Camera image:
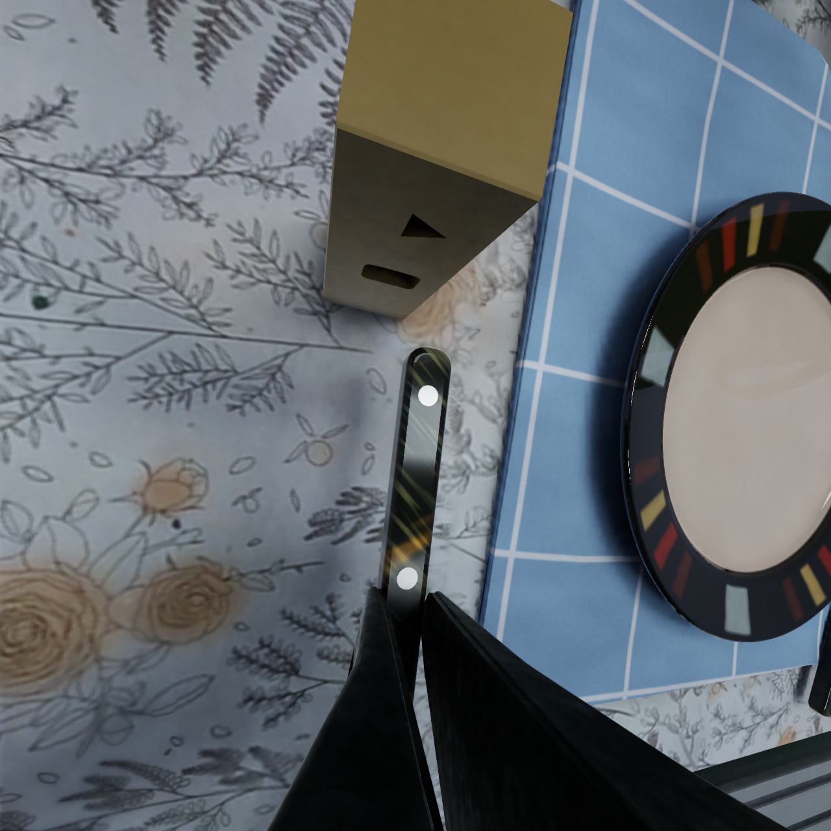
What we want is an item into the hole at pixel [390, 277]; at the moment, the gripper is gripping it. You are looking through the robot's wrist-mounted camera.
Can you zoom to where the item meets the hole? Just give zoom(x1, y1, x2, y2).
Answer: zoom(220, 240, 570, 590)
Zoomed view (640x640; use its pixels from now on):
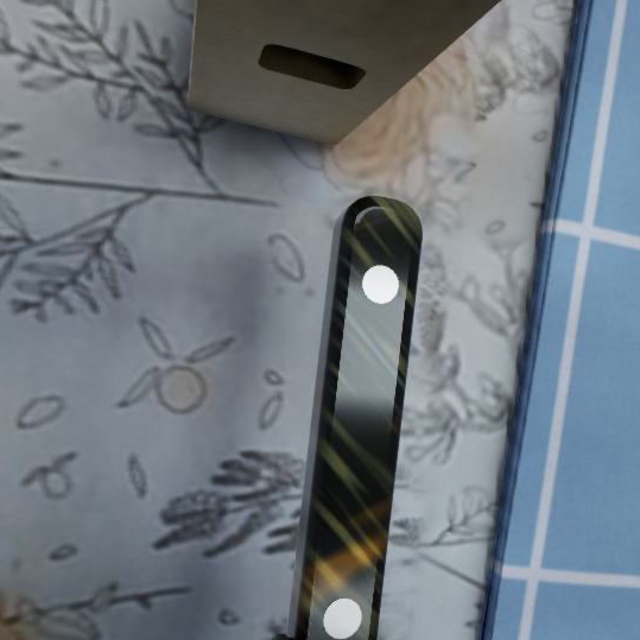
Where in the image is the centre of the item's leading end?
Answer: (380, 201)
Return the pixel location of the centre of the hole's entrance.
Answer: (311, 68)
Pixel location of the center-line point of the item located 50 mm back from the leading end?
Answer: (342, 542)
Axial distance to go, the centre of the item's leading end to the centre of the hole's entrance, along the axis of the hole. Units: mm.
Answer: 17 mm
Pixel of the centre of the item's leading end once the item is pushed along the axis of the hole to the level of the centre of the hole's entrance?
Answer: (399, 89)
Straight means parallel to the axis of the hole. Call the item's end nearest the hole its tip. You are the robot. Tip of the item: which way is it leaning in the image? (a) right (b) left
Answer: b
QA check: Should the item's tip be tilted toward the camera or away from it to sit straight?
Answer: The tip should be tilted 5° toward the camera.
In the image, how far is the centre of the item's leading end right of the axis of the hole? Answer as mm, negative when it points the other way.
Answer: 13
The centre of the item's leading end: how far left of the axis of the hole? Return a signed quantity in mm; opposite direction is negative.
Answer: -13
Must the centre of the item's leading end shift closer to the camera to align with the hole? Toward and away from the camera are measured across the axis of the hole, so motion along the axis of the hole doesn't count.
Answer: Yes
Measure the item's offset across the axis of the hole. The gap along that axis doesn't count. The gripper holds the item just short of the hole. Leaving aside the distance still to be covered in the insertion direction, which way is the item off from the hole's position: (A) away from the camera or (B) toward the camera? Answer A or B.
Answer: A
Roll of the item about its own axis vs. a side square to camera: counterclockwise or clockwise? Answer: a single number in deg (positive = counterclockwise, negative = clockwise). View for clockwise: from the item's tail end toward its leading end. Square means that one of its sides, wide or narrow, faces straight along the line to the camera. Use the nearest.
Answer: -18
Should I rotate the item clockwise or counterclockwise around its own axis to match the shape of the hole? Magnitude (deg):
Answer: Counterclockwise, 1°
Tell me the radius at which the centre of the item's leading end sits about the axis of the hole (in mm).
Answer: 13 mm
